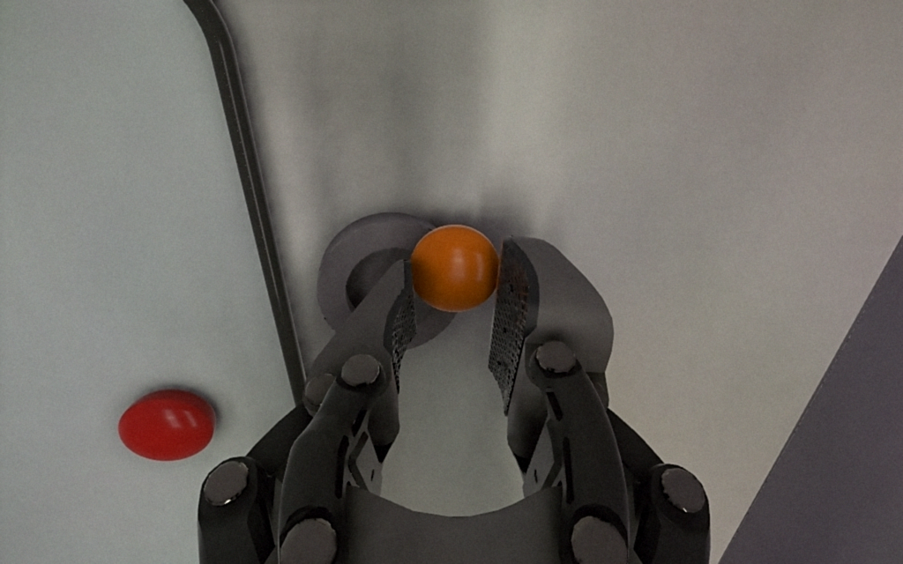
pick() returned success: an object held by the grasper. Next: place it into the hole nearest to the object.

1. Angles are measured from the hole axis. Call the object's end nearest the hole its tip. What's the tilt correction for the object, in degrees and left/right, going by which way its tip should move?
11.9° left

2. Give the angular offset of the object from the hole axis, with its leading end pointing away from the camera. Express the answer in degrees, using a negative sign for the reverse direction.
5.1

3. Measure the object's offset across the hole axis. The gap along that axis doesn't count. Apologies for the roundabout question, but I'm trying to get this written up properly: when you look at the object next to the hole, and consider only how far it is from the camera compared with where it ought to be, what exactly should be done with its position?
Move it farther from the camera

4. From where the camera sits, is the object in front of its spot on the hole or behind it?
in front
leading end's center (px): [454, 264]
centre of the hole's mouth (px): [394, 292]
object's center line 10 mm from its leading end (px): [454, 276]
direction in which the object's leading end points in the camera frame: [0.00, -0.41, 0.91]
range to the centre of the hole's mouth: 14.1 cm
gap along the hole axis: 0.62 cm
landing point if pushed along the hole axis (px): [450, 258]
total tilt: 13.0°
